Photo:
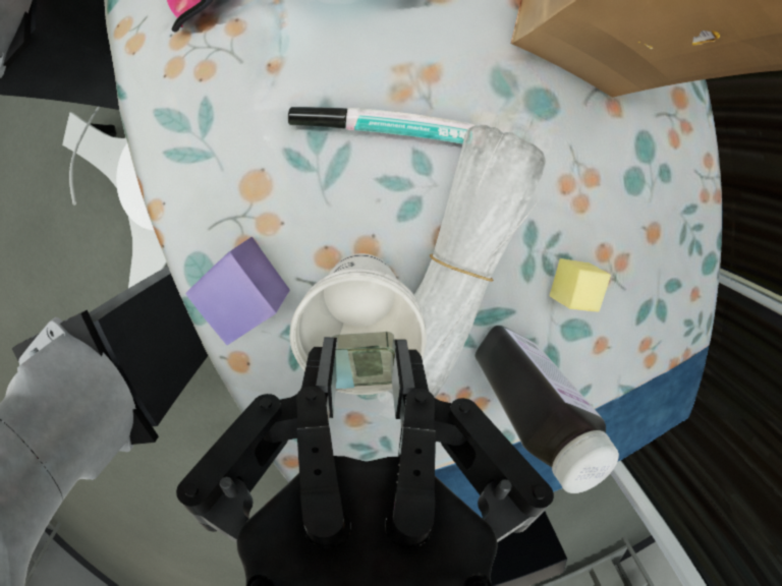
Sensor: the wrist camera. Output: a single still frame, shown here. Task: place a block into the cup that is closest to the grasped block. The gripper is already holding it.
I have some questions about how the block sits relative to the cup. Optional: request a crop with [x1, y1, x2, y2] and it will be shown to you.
[270, 180, 510, 420]
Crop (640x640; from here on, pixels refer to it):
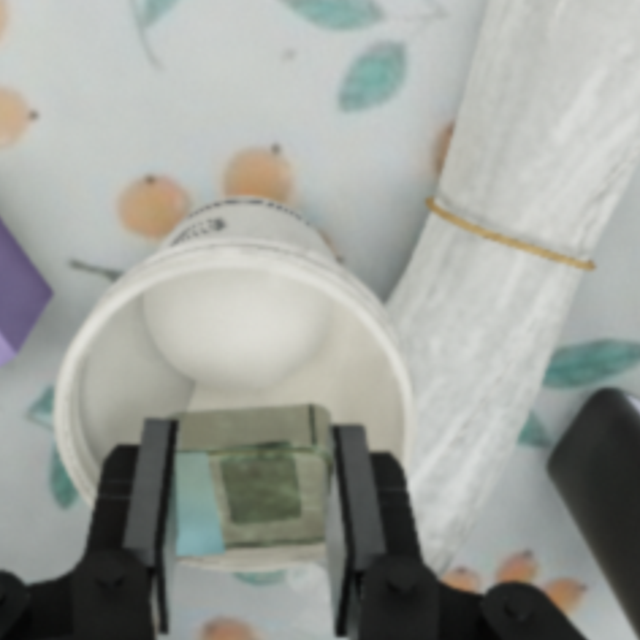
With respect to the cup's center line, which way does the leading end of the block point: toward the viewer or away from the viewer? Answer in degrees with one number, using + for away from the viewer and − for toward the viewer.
-10
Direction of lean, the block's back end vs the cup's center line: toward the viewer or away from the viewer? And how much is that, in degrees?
10° away
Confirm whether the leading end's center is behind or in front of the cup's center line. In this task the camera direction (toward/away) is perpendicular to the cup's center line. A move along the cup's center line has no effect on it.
behind
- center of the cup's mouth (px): (236, 431)
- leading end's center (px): (251, 456)
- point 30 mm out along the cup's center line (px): (234, 509)
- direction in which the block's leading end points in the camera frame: [-0.05, -0.49, 0.87]
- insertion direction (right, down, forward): [-0.07, -0.33, 0.94]
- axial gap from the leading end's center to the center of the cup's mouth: 0.0044 m
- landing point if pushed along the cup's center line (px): (251, 446)
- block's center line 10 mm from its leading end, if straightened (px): (252, 481)
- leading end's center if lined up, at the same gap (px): (236, 441)
